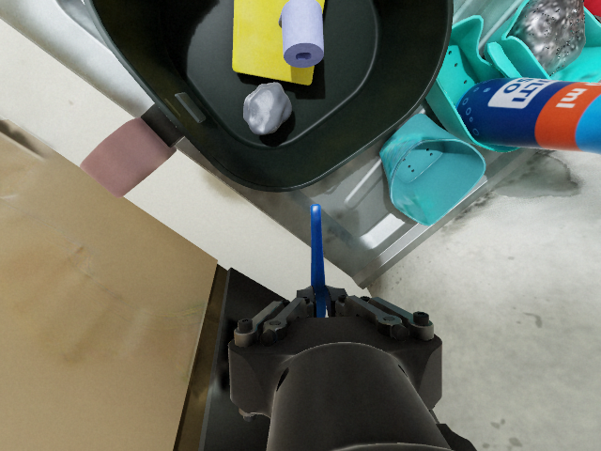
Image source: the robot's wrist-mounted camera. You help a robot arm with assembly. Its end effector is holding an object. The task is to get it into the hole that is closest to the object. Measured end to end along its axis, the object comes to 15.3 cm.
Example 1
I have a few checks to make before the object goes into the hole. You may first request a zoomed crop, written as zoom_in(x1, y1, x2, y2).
zoom_in(130, 0, 450, 320)
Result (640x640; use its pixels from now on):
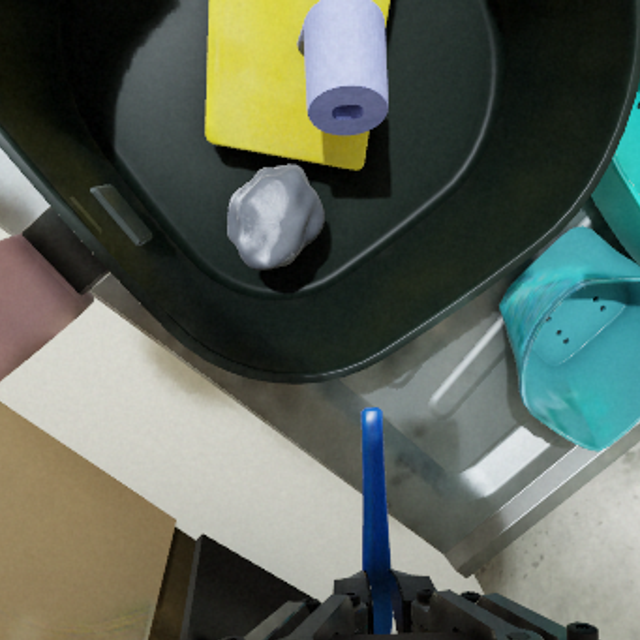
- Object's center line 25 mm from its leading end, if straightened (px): (374, 466)
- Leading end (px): (371, 407)
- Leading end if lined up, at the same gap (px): (361, 408)
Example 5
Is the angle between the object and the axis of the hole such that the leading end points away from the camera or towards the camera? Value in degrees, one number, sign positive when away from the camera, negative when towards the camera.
-5
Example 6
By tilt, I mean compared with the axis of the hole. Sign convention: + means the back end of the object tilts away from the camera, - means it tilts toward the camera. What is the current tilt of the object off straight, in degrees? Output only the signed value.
+5
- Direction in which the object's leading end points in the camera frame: [-0.05, -0.99, -0.12]
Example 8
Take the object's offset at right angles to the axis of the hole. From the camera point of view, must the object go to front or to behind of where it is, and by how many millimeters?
To behind, 3.7 mm
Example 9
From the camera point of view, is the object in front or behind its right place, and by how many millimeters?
In front, 3.7 mm
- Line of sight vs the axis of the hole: 59°
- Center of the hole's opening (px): (347, 112)
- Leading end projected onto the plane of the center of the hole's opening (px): (357, 106)
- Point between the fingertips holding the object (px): (376, 575)
